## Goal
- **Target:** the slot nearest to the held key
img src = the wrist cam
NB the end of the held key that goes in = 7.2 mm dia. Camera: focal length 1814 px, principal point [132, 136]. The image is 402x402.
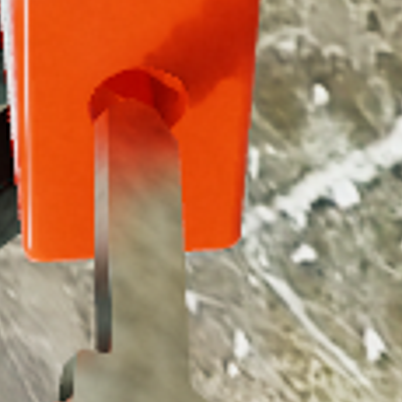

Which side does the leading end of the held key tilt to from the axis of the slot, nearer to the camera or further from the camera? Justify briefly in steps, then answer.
If it were straight, the held key would be seen about 43° from end-on
It's seen about 42° from end-on
Its rear end leans 43 - 42 = 1° nearer to the camera, so its leading end points further from the camera
Final answer: Further
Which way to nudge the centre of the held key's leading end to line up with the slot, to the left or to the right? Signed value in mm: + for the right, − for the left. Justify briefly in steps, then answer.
Leading end at [136, 109], slot at [137, 104]
Gap along the axis ≈ 0.7 mm
Pushed straight in, it lands at [135, 104]
Its miss has a component of 2.2 px to the left
Scale that way ≈ 11.96 px/mm
Offset = 2.2 / 11.96 = 0.2 mm
Final answer: 0.2
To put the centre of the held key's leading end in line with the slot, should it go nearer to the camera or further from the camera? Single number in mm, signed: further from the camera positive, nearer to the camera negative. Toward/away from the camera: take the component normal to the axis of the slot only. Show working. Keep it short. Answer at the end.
Leading end at [136, 109], slot at [137, 104]
Gap along the axis ≈ 0.7 mm
Pushed straight in, it lands at [135, 104]
Its miss has a component of 1.1 px nearer to the camera
Scale that way ≈ 8.72 px/mm
Offset = 1.1 / 8.72 = 0.1 mm
Final answer: 0.1
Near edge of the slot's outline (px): [131, 67]
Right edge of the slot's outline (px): [187, 96]
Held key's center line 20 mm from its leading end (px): [140, 287]
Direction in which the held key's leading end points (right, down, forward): [-0.01, -0.68, 0.73]
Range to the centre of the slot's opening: 15.2 cm
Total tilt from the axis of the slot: 6°
